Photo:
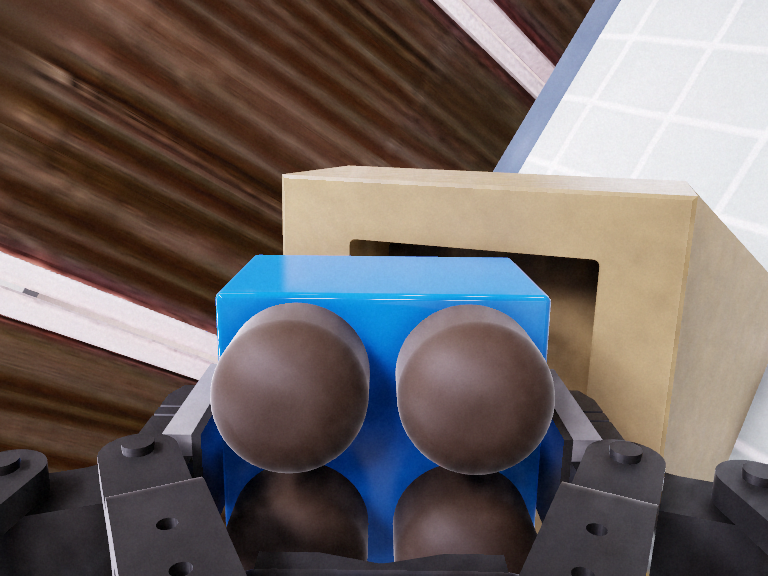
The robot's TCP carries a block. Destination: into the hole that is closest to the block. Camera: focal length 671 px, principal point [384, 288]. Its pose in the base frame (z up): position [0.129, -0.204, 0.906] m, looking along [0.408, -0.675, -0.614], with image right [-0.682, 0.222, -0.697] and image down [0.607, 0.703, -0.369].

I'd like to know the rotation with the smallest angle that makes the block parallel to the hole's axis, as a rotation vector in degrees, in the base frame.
[14, 11, -11]
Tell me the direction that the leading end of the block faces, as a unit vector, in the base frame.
[0.26, -0.82, -0.51]
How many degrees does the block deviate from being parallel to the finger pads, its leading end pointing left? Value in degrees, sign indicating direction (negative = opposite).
0
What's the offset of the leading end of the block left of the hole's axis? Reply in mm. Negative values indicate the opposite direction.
+17
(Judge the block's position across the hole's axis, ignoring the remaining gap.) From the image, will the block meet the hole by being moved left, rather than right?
No
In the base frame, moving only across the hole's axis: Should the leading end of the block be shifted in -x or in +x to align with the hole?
-x
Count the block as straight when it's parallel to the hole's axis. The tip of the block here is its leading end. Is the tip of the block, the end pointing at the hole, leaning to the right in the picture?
No
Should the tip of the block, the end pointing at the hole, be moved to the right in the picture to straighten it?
Yes
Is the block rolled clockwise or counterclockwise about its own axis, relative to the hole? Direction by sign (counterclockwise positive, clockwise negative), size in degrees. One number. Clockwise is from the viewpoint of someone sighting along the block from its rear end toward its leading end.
+1
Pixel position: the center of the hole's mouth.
[460, 368]
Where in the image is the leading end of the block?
[381, 378]
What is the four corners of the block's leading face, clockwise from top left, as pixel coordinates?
[252, 254], [512, 257], [499, 491], [260, 489]
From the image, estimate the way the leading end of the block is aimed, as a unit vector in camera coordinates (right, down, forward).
[-0.01, -0.23, 0.97]
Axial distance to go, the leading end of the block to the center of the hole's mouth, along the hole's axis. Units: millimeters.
14 mm
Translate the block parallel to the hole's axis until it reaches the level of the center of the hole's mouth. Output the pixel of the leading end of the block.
[399, 360]
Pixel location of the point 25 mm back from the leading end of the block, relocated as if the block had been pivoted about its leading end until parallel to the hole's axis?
[339, 418]
